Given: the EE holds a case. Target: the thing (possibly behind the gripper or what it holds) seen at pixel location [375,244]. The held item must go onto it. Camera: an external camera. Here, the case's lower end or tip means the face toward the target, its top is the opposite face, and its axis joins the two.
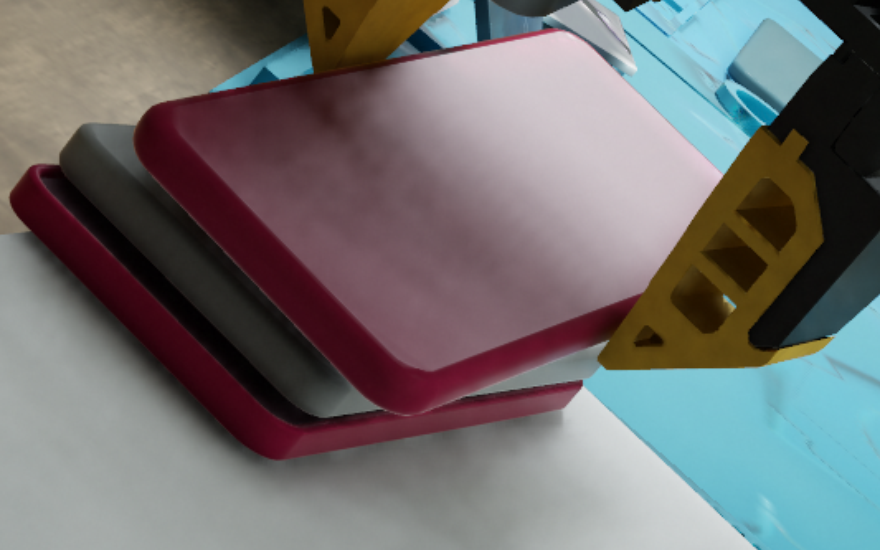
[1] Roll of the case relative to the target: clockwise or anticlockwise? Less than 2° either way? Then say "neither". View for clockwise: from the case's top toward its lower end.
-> neither
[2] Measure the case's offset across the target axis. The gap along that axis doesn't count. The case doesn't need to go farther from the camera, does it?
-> Yes, it does.
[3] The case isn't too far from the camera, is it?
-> No, it isn't.
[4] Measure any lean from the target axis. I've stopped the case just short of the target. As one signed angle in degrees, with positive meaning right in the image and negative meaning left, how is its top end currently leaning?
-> -2°
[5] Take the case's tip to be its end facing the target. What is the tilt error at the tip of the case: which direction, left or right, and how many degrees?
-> Right, 2°
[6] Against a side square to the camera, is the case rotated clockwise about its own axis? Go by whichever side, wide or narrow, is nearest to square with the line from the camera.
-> yes
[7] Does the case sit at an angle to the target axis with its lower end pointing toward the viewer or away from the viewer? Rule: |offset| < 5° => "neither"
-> away
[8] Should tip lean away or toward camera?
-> toward
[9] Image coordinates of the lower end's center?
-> x=476, y=216
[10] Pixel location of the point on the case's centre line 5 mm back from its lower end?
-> x=491, y=196
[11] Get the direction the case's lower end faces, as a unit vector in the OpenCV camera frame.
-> [-0.53, 0.70, 0.47]
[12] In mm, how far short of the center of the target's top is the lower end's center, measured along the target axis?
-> 19.2 mm
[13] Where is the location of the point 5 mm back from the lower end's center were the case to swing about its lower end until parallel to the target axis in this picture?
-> x=493, y=195
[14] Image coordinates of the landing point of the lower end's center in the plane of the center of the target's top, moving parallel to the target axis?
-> x=412, y=292
